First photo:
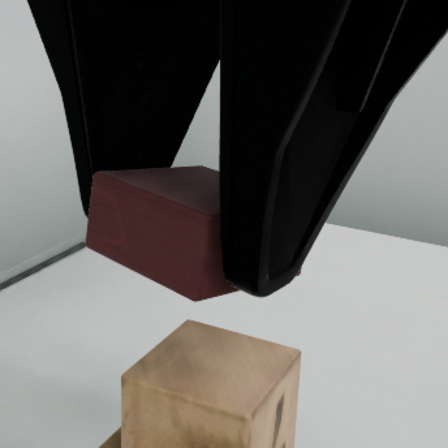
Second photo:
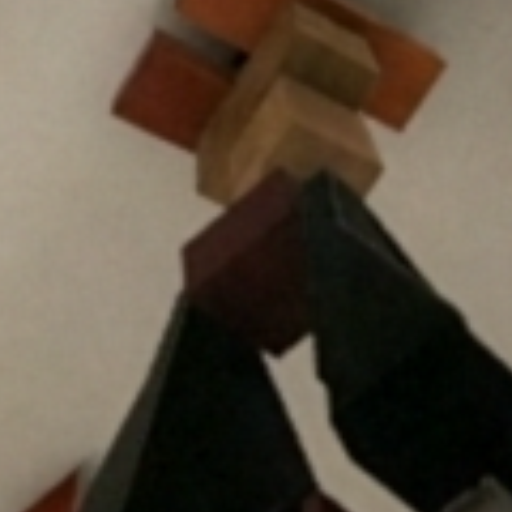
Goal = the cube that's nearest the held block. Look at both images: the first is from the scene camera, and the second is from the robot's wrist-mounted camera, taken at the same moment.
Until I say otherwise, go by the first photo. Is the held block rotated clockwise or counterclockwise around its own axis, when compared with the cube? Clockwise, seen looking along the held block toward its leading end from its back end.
clockwise
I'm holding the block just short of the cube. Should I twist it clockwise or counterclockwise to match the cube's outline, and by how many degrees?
Counterclockwise, 16 degrees.
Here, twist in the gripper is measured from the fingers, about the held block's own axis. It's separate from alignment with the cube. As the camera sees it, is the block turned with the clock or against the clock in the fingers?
with
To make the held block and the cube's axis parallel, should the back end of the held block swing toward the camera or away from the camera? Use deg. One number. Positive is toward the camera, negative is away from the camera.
4
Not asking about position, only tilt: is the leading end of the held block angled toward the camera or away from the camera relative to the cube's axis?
toward
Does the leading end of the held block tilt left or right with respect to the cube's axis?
left
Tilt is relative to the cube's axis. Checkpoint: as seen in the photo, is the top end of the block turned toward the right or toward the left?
right
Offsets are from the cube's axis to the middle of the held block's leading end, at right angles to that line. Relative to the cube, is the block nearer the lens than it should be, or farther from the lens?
Nearer
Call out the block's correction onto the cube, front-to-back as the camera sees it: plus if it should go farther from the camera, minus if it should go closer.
+12.5 mm
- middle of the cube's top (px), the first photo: [214, 360]
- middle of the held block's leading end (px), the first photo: [192, 262]
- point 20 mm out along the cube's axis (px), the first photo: [216, 273]
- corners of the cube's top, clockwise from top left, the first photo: [118, 374], [186, 317], [303, 347], [249, 415]
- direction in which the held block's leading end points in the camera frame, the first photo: [-0.15, 0.96, 0.22]
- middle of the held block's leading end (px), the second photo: [273, 239]
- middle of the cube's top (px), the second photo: [310, 190]
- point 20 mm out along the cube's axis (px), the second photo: [321, 237]
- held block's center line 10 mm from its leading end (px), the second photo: [280, 273]
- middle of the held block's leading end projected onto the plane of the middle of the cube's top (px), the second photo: [262, 173]
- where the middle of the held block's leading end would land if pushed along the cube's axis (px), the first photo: [190, 392]
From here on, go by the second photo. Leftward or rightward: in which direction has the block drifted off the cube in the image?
Leftward
